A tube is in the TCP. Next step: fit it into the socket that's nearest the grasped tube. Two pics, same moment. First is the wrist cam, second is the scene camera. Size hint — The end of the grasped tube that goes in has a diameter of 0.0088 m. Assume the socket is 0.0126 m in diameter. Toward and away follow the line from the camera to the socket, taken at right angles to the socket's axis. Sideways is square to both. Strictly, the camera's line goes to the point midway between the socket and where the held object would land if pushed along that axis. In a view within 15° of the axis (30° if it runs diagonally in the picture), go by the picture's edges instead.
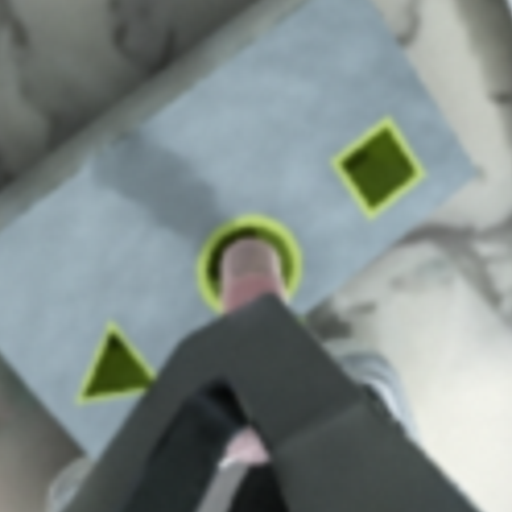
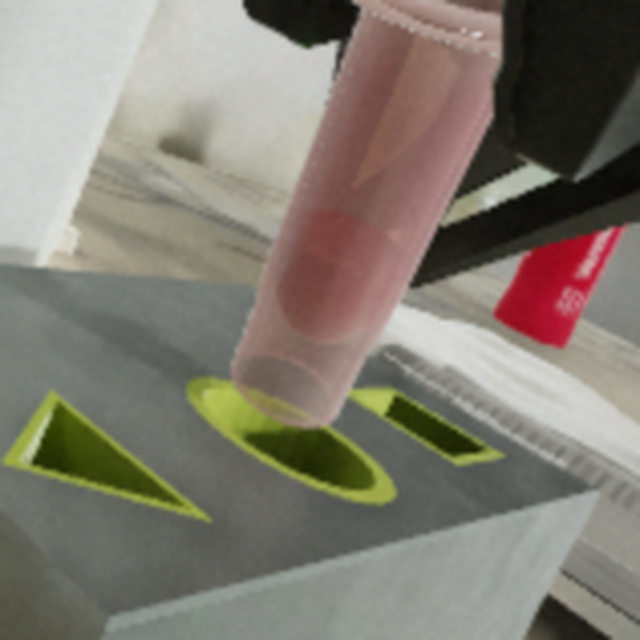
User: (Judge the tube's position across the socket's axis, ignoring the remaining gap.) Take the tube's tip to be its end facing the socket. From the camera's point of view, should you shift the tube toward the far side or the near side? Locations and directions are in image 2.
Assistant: The near side
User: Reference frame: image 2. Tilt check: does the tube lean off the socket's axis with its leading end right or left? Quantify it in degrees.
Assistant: Right, 1°
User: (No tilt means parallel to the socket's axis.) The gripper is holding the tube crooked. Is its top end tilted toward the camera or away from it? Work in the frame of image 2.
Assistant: toward
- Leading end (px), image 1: (250, 262)
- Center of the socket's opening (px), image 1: (250, 269)
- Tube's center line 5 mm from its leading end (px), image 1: (252, 282)
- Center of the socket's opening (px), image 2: (287, 435)
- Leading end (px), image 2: (283, 387)
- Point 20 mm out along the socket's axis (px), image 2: (406, 186)
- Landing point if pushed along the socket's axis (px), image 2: (268, 420)
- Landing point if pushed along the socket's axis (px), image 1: (244, 257)
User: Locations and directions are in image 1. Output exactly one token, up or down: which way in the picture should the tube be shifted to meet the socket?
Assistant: down
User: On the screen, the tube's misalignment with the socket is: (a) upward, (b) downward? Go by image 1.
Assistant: (a) upward
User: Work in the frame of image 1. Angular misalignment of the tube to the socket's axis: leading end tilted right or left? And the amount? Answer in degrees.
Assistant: Right, 12°
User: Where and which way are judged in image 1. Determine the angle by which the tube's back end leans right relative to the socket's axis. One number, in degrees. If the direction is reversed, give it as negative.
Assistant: -12
